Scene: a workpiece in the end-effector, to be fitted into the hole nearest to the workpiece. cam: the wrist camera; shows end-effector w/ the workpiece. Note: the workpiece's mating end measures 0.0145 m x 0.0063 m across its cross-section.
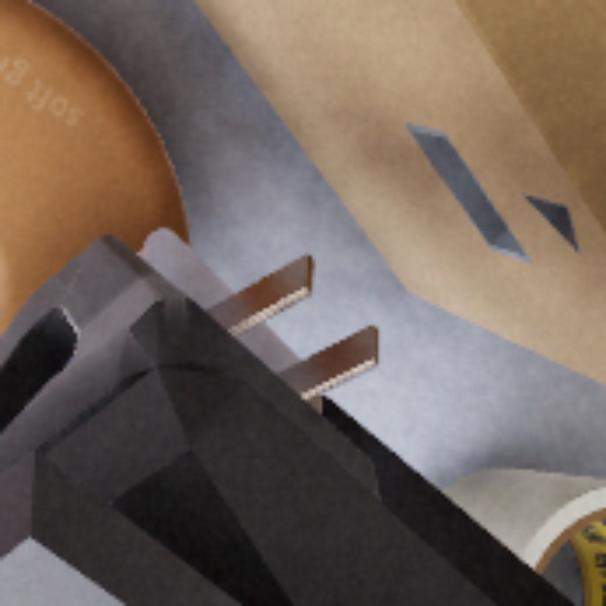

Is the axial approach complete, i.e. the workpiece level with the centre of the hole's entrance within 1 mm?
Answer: No
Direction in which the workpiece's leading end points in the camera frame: [0.79, -0.41, -0.46]
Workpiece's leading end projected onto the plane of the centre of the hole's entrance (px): (472, 196)

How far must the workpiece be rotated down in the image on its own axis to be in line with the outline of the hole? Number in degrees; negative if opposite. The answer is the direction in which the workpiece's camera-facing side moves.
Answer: -9.3

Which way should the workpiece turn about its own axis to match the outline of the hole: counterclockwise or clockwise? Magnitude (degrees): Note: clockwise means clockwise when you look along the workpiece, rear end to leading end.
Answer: Counterclockwise, 9.3°
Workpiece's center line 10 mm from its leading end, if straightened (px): (279, 367)

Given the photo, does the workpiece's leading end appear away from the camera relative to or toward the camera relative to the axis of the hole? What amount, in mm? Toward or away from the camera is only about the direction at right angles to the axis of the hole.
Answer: Toward, 0.4 mm

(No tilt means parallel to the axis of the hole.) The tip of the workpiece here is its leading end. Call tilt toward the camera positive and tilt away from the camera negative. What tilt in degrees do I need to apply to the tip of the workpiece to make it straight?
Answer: -32.5°

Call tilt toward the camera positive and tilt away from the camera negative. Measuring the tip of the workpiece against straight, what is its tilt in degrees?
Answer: +32.5°
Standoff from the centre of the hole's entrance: 19.7 mm

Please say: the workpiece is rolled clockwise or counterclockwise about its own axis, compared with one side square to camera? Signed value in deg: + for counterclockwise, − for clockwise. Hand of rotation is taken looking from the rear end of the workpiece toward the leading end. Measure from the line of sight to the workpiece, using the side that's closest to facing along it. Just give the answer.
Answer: -35.1

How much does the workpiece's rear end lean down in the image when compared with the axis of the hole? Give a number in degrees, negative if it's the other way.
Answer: -12.6
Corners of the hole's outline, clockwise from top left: (410, 130), (446, 138), (527, 257), (488, 243)
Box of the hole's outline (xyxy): [410, 130, 527, 257]
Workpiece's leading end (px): (345, 309)
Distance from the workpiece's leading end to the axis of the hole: 0.6 mm
